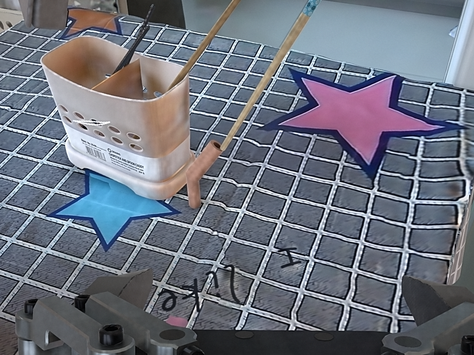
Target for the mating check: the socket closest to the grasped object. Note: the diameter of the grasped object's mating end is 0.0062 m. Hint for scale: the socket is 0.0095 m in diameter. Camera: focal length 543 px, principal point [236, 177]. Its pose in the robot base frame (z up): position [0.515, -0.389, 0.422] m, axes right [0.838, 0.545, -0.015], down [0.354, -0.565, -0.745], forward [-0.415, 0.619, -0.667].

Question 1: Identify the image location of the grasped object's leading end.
[222, 149]
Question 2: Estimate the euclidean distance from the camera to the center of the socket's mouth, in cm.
56.5 cm
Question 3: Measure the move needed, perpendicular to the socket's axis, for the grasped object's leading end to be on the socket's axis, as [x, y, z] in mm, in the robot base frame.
[-7.3, 4.7, 1.4]
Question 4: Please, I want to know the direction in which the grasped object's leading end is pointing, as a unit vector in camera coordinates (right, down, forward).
[-0.49, 0.74, 0.46]
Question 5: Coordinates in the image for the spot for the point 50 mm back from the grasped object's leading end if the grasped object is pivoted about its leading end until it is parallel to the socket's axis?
[251, 113]
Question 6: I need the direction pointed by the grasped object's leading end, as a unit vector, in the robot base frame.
[-0.34, -0.40, -0.85]
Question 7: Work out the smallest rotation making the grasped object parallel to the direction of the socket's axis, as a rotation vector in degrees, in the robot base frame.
[-3, 6, -1]
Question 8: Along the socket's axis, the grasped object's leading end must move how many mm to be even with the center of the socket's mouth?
2.8 mm
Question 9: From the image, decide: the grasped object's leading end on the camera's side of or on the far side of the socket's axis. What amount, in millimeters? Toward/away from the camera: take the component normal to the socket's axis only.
Can't tell exactly from this view: probably between 10.0 mm to the camera's side and 1.0 mm to the far side. I'd look again from closer, or from another side.
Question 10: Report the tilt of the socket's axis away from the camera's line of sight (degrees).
65°
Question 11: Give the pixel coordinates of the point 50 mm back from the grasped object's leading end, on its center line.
[246, 110]
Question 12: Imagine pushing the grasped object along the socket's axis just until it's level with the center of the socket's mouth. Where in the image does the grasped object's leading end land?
[220, 151]
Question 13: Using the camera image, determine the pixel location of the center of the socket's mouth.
[217, 145]
